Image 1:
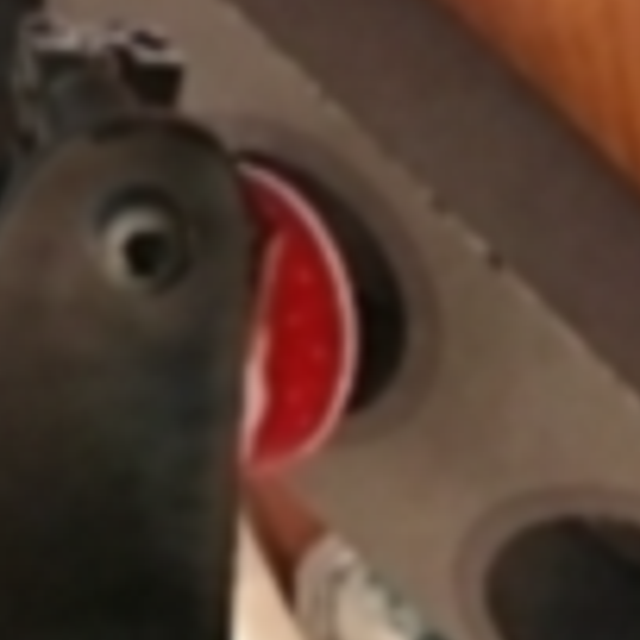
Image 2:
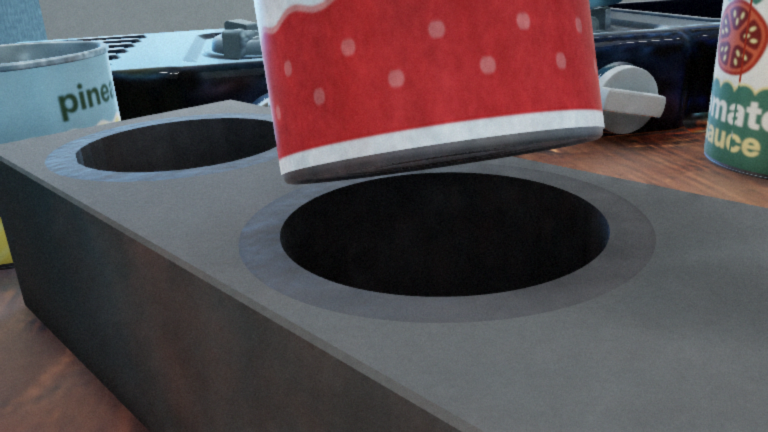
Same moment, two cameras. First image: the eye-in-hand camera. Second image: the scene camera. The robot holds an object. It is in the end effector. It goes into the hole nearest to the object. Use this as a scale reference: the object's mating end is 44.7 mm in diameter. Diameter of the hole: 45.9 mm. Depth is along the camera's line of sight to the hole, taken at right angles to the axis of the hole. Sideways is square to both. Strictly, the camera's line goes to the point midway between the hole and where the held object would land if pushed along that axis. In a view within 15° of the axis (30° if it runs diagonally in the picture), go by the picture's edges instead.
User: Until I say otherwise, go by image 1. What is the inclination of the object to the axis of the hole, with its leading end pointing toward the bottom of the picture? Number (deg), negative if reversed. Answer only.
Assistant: 19
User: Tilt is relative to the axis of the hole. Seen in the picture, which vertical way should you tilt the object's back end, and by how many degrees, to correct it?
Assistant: Down, 19°
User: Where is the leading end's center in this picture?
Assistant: (236, 315)
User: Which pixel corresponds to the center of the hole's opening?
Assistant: (268, 290)
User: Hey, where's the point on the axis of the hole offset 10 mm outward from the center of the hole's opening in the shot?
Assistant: (230, 324)
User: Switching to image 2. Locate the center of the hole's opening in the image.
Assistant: (441, 220)
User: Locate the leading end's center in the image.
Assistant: (440, 163)
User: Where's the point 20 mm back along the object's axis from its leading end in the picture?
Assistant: (420, 19)
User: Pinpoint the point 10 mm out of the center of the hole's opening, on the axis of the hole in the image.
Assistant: (439, 153)
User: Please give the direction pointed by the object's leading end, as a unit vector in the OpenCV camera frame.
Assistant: [0.14, 0.99, 0.03]
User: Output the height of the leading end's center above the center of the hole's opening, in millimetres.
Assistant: 8 mm
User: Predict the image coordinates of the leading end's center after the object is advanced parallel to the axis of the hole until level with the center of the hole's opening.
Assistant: (441, 219)
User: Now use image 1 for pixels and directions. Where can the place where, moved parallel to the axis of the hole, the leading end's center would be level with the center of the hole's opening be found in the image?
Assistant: (268, 287)
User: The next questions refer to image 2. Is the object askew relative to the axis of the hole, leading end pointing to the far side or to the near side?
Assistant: near side
